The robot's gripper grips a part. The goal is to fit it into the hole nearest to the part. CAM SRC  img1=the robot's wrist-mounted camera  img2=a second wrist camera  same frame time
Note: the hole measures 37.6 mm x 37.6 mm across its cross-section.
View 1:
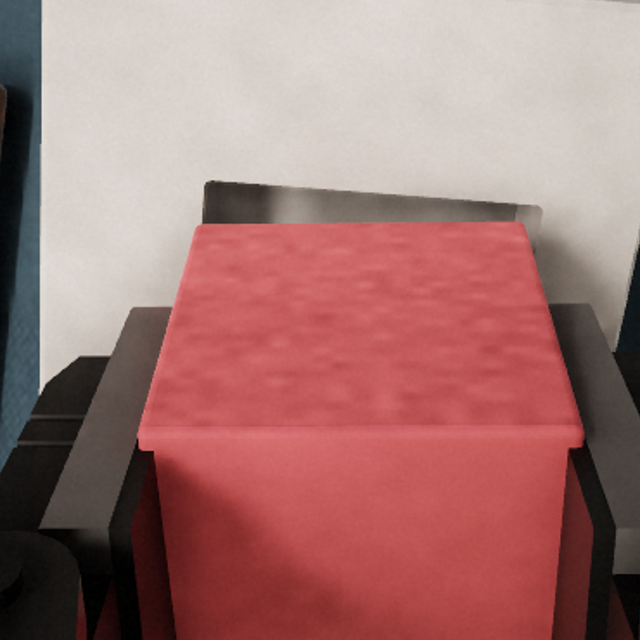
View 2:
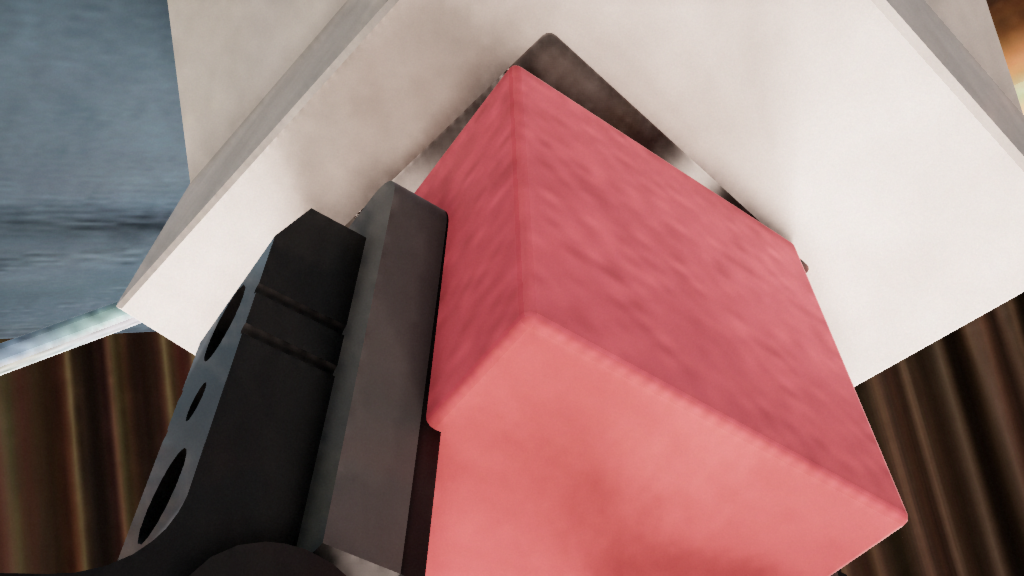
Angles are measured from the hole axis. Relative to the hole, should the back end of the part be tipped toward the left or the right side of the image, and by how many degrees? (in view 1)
Toward the right side, 5 degrees
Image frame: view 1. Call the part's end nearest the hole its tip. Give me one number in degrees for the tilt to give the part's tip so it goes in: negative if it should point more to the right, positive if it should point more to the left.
+5°
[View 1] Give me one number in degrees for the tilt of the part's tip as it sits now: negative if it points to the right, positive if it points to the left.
-5°
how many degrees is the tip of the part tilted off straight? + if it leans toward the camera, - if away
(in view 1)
+5°
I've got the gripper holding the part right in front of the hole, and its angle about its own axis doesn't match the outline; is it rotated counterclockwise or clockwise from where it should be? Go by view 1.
It's rotated 7° counterclockwise from where it should be.
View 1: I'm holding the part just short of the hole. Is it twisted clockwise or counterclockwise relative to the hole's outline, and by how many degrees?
Counterclockwise, 7 degrees.
